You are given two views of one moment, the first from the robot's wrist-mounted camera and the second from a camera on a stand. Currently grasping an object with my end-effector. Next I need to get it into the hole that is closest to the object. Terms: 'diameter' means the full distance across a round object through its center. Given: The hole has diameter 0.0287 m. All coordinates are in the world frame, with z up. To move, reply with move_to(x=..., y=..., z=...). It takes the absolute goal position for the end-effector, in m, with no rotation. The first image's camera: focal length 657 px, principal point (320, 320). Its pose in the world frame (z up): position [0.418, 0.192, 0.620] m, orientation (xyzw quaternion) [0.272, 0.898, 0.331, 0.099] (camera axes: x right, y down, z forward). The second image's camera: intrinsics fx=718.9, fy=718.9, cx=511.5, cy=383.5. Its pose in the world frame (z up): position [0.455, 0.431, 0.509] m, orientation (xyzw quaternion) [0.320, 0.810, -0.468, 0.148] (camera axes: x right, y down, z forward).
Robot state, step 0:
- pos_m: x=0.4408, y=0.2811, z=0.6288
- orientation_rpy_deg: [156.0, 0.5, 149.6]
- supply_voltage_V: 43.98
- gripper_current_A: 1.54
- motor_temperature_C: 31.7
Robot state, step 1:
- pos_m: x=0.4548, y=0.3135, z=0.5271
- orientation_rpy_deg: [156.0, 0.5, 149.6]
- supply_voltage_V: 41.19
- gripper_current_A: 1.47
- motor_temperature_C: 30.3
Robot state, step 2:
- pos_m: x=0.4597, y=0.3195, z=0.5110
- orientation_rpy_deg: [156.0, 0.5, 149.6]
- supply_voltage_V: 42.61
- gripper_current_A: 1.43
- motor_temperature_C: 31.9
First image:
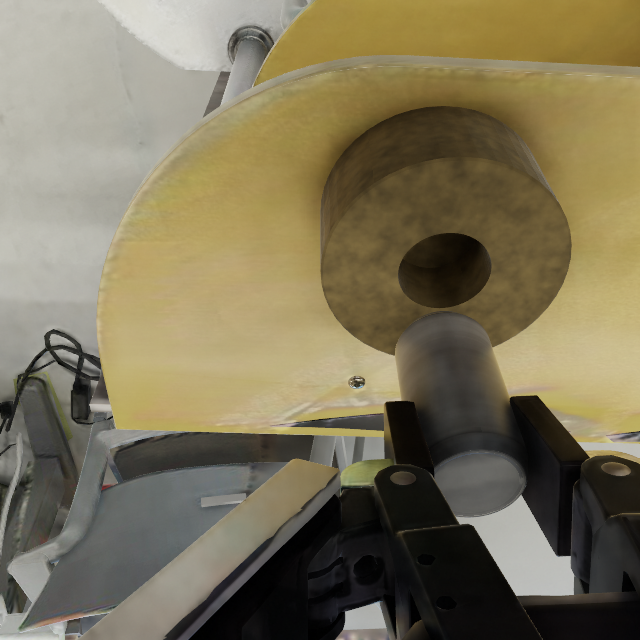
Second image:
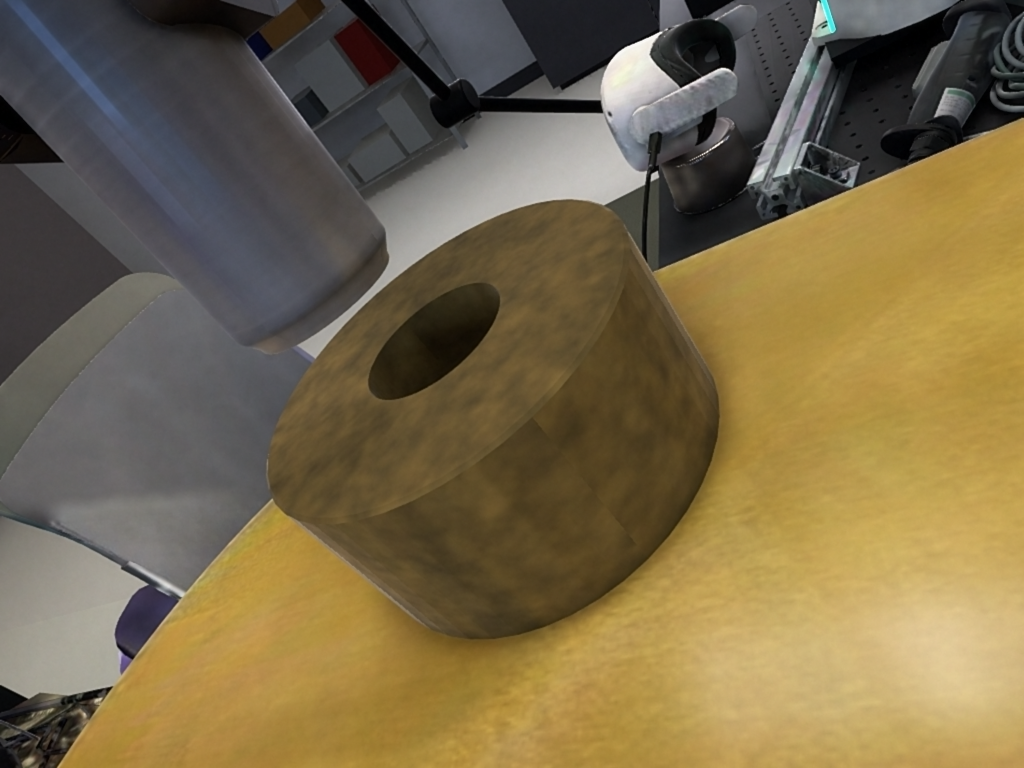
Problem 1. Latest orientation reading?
[156.0, 0.5, 149.6]
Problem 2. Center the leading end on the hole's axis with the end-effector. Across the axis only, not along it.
move_to(x=0.4509, y=0.3113, z=0.5110)
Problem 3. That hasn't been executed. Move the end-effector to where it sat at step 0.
move_to(x=0.4408, y=0.2811, z=0.6288)
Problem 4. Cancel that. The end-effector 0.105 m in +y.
move_to(x=0.4597, y=0.4245, z=0.5110)
